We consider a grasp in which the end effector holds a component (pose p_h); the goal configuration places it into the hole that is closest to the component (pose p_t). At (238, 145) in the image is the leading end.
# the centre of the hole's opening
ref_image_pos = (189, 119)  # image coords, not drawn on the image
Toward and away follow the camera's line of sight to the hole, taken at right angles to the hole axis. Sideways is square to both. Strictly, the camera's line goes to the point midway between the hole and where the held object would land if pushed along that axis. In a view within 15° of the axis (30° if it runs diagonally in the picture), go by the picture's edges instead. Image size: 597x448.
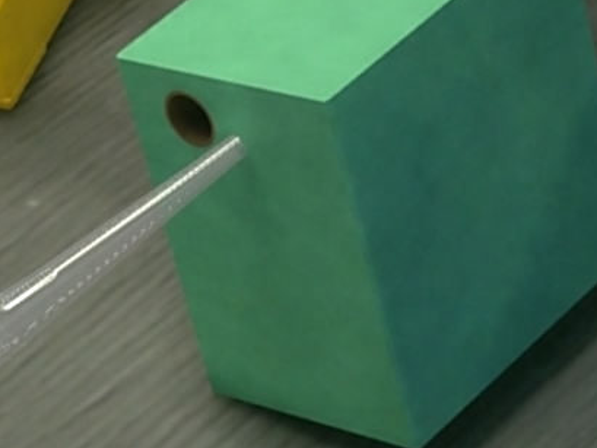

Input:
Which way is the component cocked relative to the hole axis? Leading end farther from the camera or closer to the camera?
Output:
closer
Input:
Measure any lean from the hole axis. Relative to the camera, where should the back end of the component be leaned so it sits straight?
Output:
Toward the camera
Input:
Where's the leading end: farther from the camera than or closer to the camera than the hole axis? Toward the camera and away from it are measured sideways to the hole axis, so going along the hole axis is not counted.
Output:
closer
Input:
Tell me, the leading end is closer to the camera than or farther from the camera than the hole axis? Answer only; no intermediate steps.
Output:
closer
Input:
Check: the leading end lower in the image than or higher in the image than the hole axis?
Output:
lower
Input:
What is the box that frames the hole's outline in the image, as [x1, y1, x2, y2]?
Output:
[167, 94, 211, 144]
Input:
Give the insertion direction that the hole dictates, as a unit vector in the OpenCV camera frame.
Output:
[0.64, -0.52, 0.57]
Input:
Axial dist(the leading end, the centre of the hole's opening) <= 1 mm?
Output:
yes
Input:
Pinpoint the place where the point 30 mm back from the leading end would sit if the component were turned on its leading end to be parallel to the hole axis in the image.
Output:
(86, 269)
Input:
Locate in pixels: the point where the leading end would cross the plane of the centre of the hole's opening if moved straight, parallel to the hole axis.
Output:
(242, 142)
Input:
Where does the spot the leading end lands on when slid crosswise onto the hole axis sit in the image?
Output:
(185, 122)
